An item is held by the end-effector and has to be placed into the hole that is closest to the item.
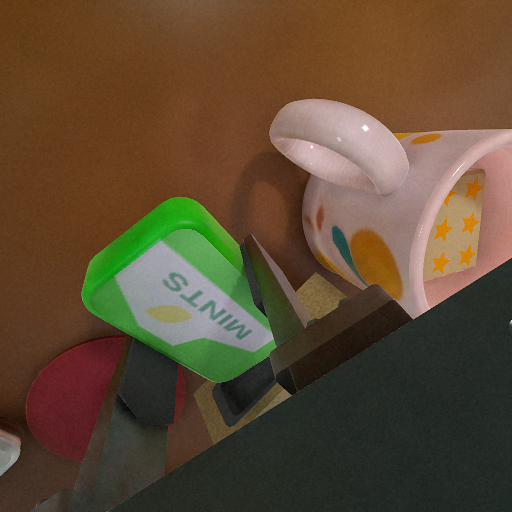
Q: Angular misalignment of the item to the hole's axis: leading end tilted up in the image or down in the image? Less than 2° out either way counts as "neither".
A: neither
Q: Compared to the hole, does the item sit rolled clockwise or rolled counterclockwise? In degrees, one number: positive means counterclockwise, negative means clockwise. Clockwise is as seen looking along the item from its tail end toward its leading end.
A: -14.0
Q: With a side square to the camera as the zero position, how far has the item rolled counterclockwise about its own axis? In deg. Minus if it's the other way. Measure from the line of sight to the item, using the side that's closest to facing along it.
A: -26.4
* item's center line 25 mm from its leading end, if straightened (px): (229, 324)
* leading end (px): (258, 345)
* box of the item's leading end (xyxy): [222, 309, 300, 383]
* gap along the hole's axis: 13 mm
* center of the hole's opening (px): (263, 364)
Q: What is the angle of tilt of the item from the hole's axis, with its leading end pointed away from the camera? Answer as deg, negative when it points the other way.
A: -1.8
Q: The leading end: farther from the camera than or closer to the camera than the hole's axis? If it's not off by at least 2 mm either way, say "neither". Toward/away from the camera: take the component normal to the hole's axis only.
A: neither
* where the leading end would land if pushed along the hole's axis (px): (271, 354)
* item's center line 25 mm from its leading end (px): (229, 322)
